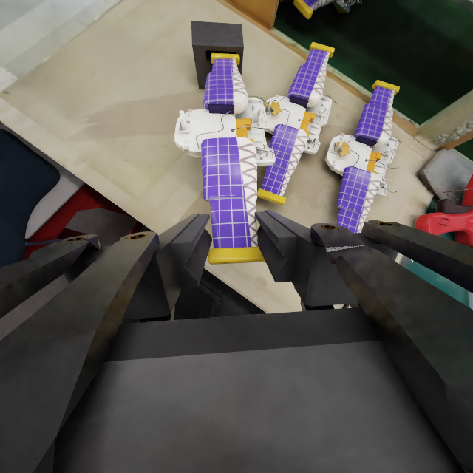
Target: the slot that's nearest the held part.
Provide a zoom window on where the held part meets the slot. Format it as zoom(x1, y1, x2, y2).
zoom(150, 10, 290, 150)
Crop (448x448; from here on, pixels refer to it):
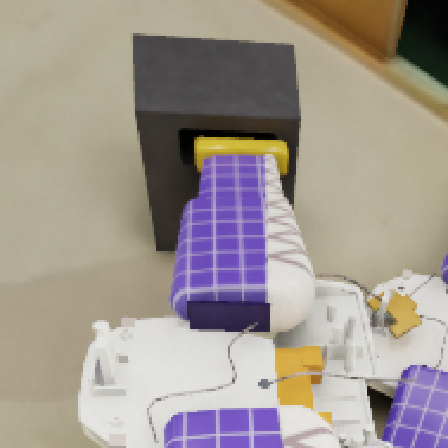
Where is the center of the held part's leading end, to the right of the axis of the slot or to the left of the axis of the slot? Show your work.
Leading end at (241, 151), slot at (228, 149)
Gap along the axis ≈ 1.8 mm
Pushed straight in, it lands at (241, 148)
Its miss has a component of 13.0 px to the right
Scale that way ≈ 2.24 px/mm
Offset = 13.0 / 2.24 = 5.8 mm
So: Right
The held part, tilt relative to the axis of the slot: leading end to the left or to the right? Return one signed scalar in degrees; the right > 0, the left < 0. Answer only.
0
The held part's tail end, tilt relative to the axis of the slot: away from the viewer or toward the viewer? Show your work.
If it were straight, the held part would be seen about 31° from end-on
It's seen about 17° from end-on
Its tail end leans 31 - 17 = 14° toward the viewer, so its leading end points away from the viewer
So: Toward
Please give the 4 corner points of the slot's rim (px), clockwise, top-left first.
(176, 128), (277, 133), (275, 168), (180, 164)
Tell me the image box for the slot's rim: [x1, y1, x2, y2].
[176, 128, 277, 168]
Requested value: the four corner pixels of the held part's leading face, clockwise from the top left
(194, 135), (287, 139), (285, 167), (196, 163)
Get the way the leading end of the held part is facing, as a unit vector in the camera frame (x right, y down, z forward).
[-0.06, -0.93, 0.37]
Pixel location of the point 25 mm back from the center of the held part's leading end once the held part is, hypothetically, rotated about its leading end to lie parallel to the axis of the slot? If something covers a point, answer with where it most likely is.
(244, 198)
